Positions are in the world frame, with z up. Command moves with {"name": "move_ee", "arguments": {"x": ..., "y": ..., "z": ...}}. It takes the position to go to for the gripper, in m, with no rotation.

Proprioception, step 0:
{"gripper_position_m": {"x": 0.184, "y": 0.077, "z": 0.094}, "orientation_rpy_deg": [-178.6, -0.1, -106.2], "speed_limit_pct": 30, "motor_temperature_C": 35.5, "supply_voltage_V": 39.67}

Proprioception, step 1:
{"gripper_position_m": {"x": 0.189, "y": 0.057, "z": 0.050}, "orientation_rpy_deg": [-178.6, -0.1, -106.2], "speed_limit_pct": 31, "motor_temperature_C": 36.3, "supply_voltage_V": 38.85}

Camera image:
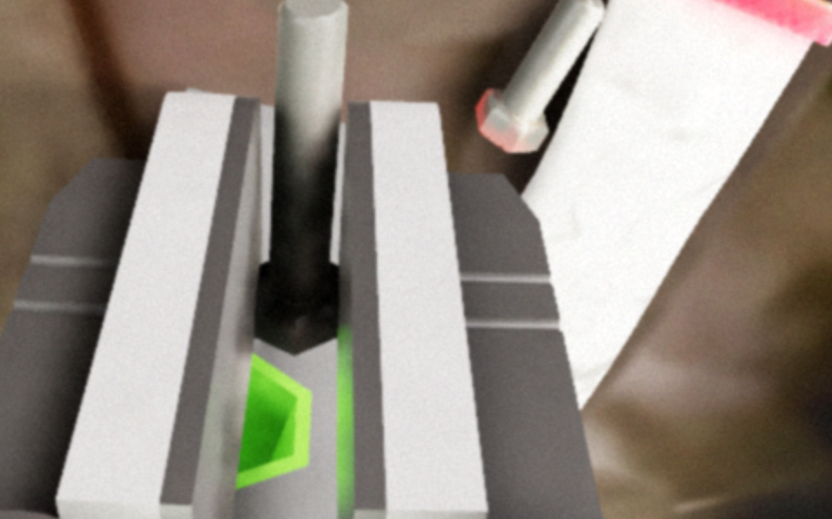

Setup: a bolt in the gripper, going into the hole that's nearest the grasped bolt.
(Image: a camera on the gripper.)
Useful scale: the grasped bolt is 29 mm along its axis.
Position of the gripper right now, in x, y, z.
{"x": 0.189, "y": 0.057, "z": 0.050}
